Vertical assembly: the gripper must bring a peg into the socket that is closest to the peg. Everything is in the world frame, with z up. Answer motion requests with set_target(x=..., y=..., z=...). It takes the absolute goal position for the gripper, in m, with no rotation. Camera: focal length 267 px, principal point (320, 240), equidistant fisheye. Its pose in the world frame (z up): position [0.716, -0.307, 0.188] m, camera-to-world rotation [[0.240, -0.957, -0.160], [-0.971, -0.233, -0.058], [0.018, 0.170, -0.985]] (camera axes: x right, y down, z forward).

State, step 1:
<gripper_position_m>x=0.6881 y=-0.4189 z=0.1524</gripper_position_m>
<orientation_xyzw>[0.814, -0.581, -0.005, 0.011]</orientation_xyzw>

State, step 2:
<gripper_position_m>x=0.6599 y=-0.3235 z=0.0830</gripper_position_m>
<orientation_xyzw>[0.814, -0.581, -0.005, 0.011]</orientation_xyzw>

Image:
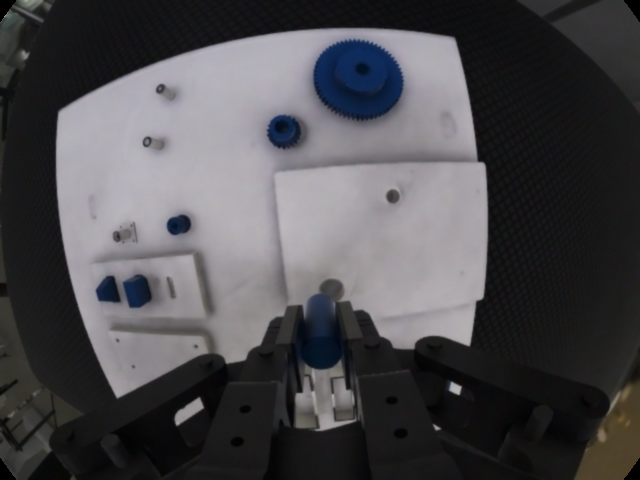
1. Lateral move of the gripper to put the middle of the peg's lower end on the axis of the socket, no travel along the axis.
set_target(x=0.6588, y=-0.3323, z=0.0830)

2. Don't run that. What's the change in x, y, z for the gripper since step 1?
x=-0.0282 y=0.0954 z=-0.0694

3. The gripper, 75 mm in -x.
set_target(x=0.5849, y=-0.3235, z=0.0830)
